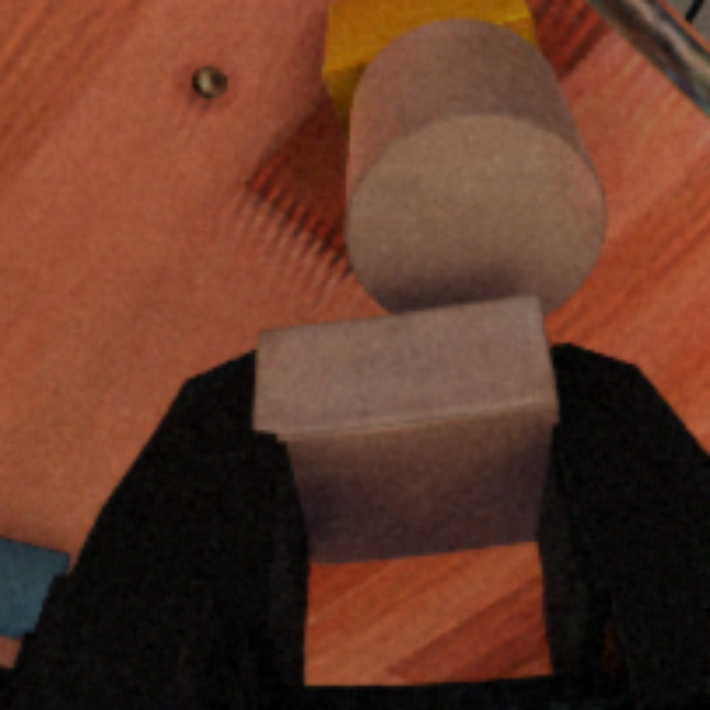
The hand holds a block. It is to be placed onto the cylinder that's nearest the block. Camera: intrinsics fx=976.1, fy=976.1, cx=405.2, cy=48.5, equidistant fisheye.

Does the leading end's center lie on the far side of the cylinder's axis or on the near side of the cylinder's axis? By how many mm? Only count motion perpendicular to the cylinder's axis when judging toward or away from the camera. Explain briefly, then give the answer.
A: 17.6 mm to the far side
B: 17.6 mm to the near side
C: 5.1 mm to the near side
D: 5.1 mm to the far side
Leading end at (415, 390), cylinder at (477, 235)
Gap along the axis ≈ 4.3 mm
Pushed straight on, it lands at (413, 366)
Its miss has a component of 123.9 px to the far side
Scale that way ≈ 7.04 px/mm
Offset = 123.9 / 7.04 = 17.6 mm
=> A
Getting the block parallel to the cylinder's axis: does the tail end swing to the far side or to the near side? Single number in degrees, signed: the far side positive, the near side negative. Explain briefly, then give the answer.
If it were straight, the block would be seen about 41° from end-on
It's seen about 53° from end-on
Its tail end leans 53 - 41 = 12° to the far side, so its leading end points to the near side
=> -12
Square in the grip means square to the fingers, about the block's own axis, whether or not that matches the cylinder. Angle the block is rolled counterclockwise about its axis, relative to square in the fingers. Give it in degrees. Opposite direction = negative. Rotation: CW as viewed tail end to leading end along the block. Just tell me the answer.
+6
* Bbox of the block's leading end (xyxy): [255, 287, 549, 469]
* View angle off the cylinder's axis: 33°
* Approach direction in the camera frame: [-0.03, -0.36, 0.93]
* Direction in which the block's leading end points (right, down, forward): [-0.05, -0.55, 0.83]
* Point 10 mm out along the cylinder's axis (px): (486, 288)
